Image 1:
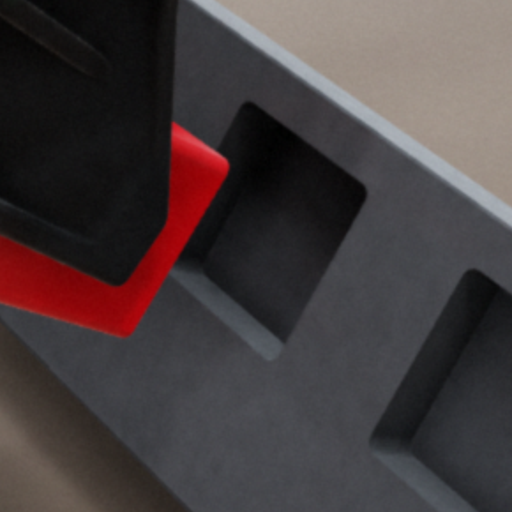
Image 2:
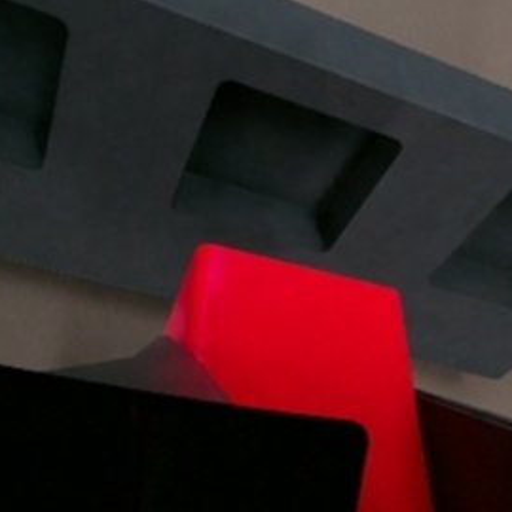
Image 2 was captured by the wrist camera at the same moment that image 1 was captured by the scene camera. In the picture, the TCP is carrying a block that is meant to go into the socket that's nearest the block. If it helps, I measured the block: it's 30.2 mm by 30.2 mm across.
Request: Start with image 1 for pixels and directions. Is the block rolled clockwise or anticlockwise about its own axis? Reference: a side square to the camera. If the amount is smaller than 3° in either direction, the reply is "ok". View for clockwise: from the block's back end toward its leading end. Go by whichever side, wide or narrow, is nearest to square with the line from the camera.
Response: Clockwise

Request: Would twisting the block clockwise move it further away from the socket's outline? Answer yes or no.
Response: No

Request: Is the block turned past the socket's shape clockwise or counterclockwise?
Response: counterclockwise

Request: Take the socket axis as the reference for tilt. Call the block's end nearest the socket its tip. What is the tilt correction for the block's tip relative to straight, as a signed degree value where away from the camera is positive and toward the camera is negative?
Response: -2.0°
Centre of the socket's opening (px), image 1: x=258, y=227
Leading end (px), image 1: x=120, y=206
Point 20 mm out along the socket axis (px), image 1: x=176, y=207
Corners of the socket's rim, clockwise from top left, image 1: x=245, y=96, x=371, y=190, x=272, y=365, x=155, y=262
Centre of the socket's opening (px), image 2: x=280, y=177
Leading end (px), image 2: x=270, y=330
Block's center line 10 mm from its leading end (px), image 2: x=269, y=385
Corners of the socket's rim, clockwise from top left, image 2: x=221, y=76, x=406, y=142, x=325, y=255, x=167, y=209
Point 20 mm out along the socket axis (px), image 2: x=276, y=265
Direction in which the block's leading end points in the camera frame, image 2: [-0.04, -0.72, 0.69]
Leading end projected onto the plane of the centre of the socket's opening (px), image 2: x=278, y=184
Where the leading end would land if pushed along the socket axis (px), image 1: x=254, y=237

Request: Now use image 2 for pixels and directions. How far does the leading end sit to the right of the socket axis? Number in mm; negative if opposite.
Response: -0.3

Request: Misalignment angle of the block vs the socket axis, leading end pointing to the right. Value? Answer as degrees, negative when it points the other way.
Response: -2.0
